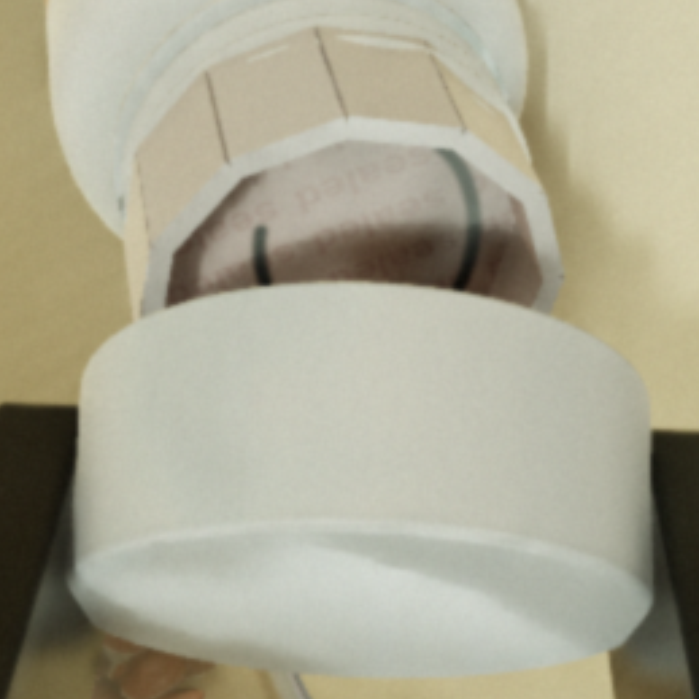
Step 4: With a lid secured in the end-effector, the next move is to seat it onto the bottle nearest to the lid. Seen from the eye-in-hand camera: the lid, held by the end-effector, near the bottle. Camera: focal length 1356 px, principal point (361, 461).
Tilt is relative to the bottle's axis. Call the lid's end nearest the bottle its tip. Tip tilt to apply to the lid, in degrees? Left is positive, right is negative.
+17°
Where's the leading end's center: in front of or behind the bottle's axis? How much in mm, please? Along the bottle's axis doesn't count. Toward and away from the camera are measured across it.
2.2 mm in front
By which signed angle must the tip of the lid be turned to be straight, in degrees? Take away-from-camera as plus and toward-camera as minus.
+21°
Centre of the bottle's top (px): (353, 309)
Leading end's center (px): (364, 412)
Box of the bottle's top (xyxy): [137, 119, 564, 461]
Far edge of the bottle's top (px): (396, 453)
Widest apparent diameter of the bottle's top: 435 px
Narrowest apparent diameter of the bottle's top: 332 px
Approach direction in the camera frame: [-0.19, -0.70, 0.69]
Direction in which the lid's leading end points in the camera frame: [0.04, -0.94, 0.35]
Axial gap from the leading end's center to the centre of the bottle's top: 15.0 mm
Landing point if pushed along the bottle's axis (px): (330, 295)
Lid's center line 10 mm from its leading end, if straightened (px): (391, 503)
